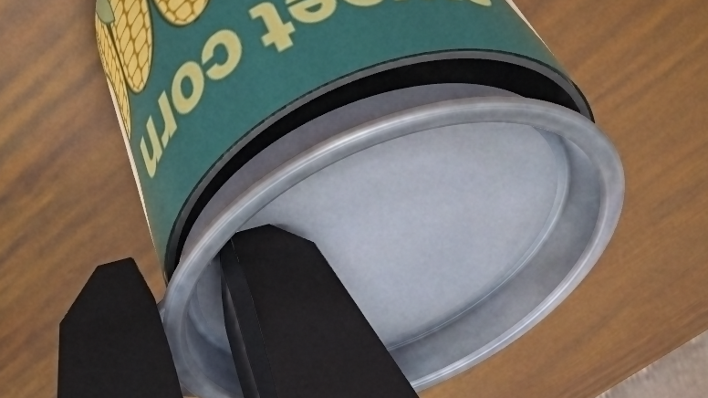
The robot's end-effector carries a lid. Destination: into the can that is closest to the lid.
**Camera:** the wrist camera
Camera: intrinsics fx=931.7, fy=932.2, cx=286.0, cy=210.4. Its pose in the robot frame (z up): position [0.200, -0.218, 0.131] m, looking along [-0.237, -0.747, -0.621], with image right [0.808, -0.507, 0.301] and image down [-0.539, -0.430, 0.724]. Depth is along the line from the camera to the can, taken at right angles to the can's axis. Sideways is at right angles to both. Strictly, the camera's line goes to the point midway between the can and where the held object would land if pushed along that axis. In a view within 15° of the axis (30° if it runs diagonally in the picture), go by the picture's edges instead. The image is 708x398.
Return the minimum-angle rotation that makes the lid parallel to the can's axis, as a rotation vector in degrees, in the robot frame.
[-1, 0, 0]

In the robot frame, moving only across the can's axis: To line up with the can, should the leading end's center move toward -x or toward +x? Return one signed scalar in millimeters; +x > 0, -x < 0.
+1.9

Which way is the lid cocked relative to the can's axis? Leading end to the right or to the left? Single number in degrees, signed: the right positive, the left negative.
0

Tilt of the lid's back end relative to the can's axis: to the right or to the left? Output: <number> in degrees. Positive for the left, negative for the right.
0

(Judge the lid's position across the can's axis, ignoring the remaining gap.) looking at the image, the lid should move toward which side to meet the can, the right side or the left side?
the right side

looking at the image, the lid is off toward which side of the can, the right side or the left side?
the left side

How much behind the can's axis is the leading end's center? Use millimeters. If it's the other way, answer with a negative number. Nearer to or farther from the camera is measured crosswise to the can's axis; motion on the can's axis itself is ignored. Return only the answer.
+0.4

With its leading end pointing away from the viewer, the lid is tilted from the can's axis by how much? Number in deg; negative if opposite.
-1

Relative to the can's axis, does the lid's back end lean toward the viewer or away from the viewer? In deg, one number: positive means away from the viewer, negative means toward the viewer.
+1

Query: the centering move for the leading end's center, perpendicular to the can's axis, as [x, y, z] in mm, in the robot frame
[1.9, 0.0, 0.0]
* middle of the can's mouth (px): [386, 227]
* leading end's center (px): [378, 240]
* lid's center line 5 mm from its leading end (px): [390, 267]
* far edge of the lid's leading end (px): [422, 328]
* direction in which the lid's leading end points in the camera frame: [-0.30, -0.73, 0.61]
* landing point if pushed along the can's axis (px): [374, 234]
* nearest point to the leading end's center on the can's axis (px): [389, 233]
